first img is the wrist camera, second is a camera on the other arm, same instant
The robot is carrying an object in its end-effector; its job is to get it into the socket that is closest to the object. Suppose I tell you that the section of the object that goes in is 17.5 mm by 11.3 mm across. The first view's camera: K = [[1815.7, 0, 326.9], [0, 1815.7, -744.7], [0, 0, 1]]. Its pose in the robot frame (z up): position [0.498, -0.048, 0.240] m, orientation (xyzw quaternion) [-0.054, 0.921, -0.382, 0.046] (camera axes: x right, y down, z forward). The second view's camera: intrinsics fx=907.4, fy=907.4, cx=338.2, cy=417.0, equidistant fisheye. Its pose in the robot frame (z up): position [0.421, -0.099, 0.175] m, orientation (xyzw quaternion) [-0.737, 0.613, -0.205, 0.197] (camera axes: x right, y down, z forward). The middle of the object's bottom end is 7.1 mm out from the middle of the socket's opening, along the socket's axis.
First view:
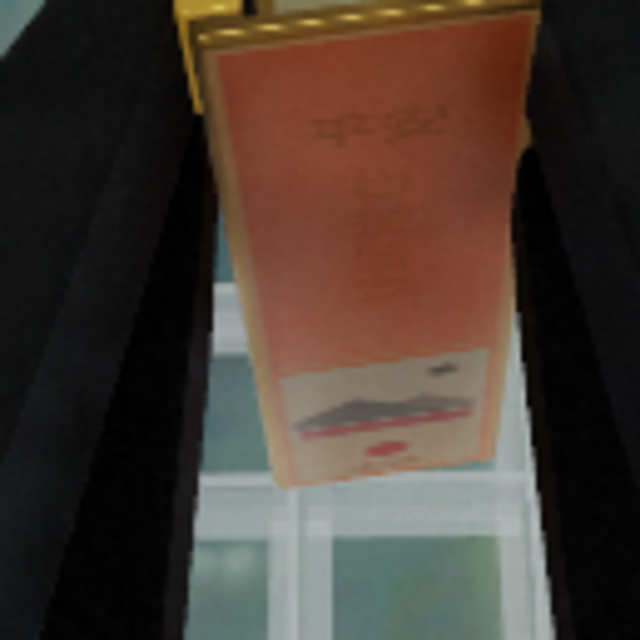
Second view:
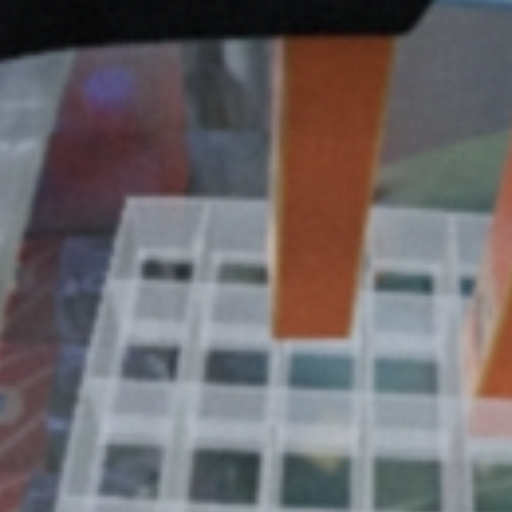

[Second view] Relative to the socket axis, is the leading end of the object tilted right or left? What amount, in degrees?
1° left

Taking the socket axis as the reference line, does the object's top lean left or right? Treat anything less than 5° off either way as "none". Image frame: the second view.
none

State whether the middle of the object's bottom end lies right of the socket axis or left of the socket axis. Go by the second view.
left

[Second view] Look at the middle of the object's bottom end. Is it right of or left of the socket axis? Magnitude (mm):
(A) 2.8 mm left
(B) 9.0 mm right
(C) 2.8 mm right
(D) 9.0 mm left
A

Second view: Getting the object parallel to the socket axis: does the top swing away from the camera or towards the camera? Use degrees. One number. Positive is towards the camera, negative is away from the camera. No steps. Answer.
-1

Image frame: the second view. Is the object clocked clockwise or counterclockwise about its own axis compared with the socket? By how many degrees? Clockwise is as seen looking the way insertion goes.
7° counterclockwise

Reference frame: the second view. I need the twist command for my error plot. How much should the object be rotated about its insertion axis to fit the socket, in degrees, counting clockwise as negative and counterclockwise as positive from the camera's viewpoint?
-7°

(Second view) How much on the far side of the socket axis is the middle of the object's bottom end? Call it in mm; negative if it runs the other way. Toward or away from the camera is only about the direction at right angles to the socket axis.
2.5

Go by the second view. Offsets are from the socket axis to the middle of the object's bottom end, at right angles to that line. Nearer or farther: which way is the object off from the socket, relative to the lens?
Farther
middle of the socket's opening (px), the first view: (409, 378)
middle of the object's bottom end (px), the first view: (377, 394)
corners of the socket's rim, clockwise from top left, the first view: (298, 292), (515, 289), (527, 469), (297, 472)
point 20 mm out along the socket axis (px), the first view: (406, 305)
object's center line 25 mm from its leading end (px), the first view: (373, 290)
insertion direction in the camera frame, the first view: [0.04, 0.71, 0.70]
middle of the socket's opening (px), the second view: (323, 338)
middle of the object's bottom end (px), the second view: (307, 294)
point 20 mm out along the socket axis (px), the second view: (330, 246)
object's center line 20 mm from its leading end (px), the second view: (316, 195)
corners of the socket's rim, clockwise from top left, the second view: (284, 289), (367, 294), (366, 391), (276, 386)
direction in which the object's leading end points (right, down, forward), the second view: [-0.08, 0.53, 0.84]
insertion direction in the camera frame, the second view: [-0.06, 0.54, 0.84]
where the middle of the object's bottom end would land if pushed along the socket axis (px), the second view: (306, 324)
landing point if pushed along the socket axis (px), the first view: (379, 417)
